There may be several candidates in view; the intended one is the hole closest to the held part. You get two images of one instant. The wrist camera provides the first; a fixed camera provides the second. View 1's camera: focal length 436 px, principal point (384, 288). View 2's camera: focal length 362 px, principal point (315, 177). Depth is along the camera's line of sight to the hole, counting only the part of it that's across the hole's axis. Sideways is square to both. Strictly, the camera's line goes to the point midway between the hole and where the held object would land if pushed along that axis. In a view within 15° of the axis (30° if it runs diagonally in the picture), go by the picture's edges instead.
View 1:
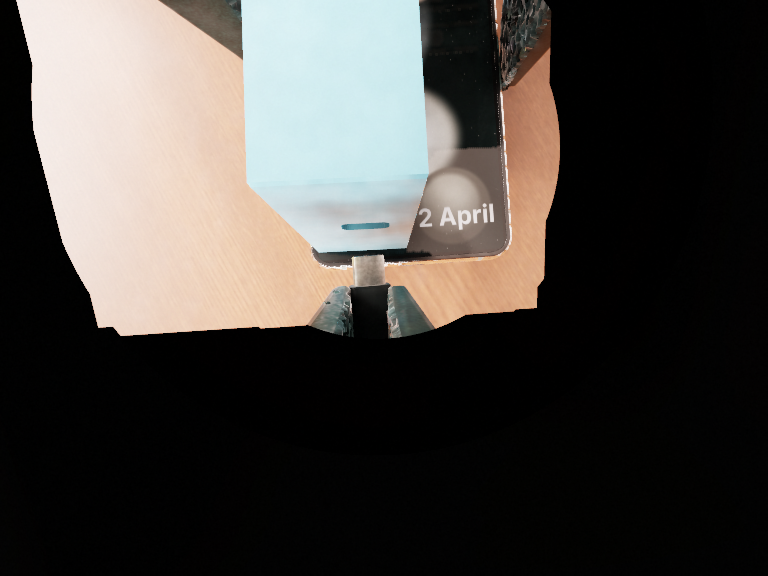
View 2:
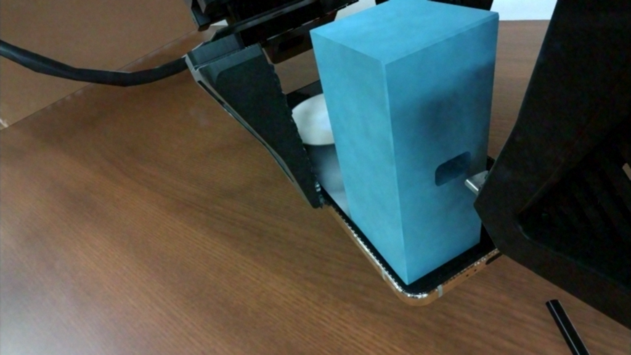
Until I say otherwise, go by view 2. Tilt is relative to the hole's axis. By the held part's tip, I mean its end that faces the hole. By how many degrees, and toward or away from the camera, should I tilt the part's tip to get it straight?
10 degrees, away from the camera.
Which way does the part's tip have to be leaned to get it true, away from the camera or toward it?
Away
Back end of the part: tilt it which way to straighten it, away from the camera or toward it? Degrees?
Toward the camera, 10°
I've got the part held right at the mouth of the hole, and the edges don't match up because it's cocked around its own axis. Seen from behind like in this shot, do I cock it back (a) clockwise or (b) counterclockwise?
b
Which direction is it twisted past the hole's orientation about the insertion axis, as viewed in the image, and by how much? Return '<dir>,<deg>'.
clockwise,10
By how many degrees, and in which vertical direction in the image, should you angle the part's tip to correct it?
7° down
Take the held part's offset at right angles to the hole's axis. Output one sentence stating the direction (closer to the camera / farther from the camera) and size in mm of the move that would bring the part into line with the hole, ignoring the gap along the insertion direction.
Move it 1.3 mm farther from the camera.
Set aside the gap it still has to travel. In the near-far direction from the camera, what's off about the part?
It's too near the camera.
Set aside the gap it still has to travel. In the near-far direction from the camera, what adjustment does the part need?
Move it farther from the camera.
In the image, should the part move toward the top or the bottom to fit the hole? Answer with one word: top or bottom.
bottom
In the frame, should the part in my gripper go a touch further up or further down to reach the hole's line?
down
